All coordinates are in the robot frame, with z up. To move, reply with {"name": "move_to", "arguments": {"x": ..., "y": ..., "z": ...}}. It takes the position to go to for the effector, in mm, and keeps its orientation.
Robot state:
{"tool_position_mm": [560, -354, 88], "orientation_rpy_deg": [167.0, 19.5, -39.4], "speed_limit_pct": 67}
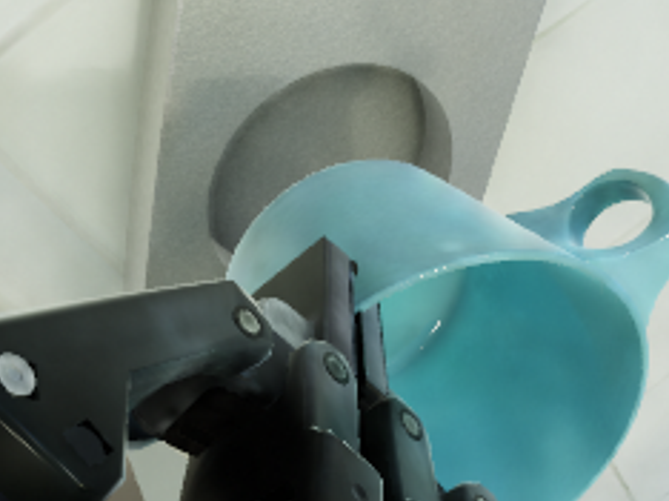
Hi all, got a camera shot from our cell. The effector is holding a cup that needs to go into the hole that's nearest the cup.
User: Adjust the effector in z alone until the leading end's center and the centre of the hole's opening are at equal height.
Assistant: {"name": "move_to", "arguments": {"x": 560, "y": -354, "z": 51}}
